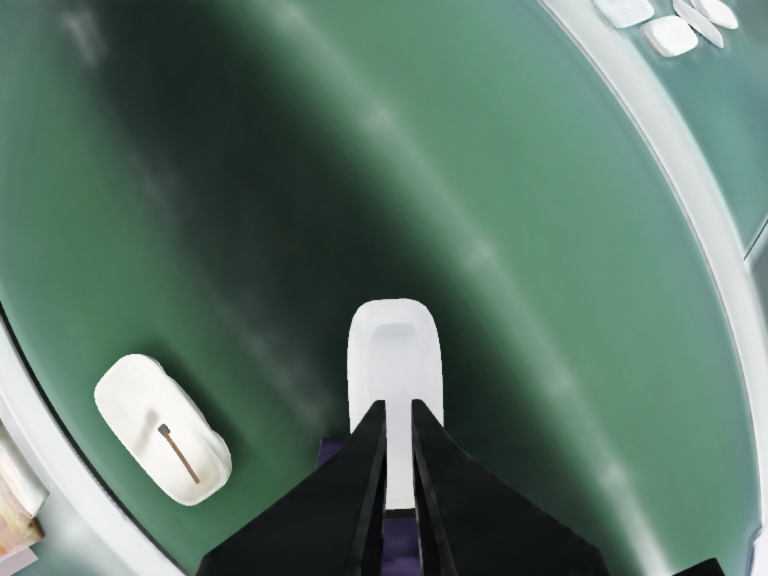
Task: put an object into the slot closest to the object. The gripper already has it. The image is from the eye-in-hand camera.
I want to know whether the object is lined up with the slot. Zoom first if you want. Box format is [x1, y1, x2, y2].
[150, 186, 540, 576]
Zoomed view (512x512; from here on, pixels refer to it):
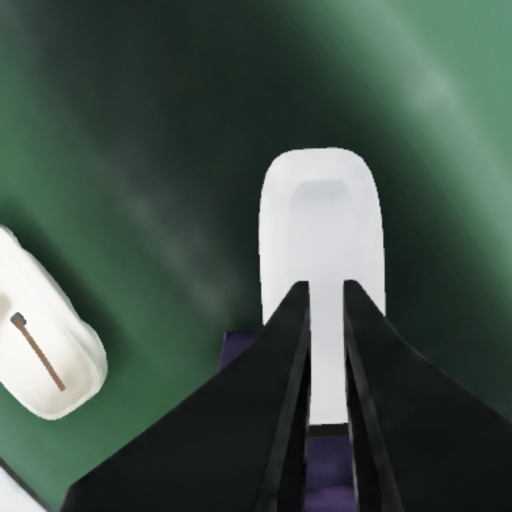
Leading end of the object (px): (327, 422)
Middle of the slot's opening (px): (329, 427)
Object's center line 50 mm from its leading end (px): (321, 232)
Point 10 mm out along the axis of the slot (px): (328, 396)
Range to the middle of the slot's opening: 13.9 cm
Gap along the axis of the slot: 3.9 mm
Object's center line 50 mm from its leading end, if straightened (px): (323, 235)
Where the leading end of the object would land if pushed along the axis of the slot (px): (327, 434)

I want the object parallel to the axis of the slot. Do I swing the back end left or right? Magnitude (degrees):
Right, 1 deg

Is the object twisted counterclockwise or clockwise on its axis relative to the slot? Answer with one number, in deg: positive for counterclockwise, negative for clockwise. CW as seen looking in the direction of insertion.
-5

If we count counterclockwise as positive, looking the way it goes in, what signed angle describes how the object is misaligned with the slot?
-5°

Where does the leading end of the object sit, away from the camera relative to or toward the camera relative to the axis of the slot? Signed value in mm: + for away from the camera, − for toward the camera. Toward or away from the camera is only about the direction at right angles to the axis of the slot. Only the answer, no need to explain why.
-3.0

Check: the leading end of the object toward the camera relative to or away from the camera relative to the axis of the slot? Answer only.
Toward

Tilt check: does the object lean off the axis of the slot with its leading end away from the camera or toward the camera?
Toward

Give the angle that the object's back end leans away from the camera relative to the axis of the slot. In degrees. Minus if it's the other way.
+4
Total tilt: 5 deg
